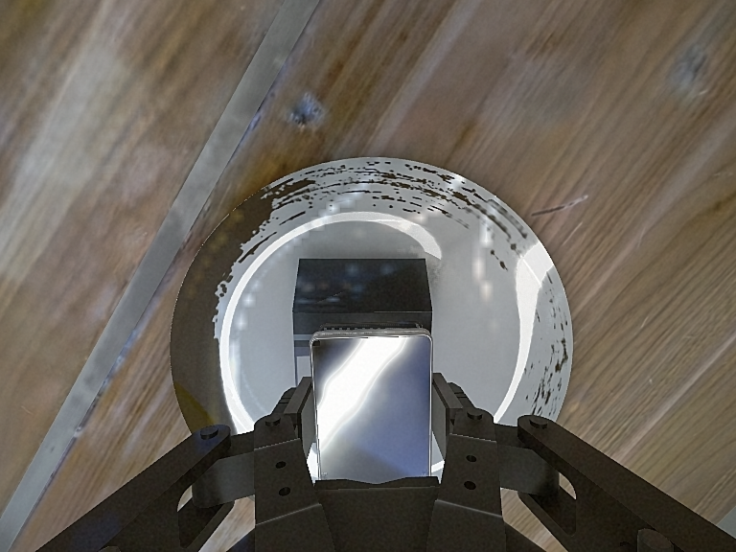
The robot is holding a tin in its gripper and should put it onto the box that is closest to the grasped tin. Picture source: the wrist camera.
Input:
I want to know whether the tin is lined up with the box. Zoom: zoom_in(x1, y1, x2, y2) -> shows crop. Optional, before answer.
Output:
zoom_in(220, 230, 520, 530)
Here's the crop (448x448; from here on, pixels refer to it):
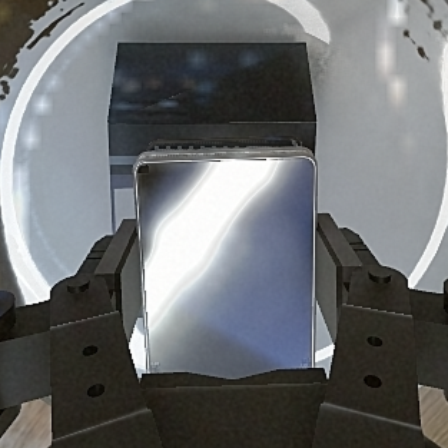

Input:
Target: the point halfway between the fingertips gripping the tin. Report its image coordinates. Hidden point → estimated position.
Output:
(226, 249)

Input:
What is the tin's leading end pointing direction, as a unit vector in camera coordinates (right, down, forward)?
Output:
[-0.01, -0.19, 0.98]

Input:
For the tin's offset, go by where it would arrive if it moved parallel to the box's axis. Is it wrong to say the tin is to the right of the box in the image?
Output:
No

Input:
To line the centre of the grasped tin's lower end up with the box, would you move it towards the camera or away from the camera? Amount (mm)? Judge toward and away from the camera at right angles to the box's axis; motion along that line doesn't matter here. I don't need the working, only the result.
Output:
away, 5 mm

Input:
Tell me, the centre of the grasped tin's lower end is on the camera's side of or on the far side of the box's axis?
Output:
camera's side

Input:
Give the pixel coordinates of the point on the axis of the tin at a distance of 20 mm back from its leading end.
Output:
(228, 277)

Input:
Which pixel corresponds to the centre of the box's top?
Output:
(212, 222)

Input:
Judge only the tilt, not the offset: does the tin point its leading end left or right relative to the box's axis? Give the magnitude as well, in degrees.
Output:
right, 1 degree

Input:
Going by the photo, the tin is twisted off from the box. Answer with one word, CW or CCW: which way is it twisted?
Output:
CCW

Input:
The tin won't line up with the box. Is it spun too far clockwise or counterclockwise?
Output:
It's spun 2° too far counterclockwise.

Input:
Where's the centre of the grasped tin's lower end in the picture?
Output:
(226, 239)

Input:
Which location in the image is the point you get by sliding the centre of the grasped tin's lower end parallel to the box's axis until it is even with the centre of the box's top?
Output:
(225, 210)

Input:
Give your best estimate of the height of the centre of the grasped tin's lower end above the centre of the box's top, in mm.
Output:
21 mm

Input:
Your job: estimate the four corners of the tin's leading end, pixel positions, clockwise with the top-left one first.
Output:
(146, 138), (301, 134), (300, 332), (158, 336)
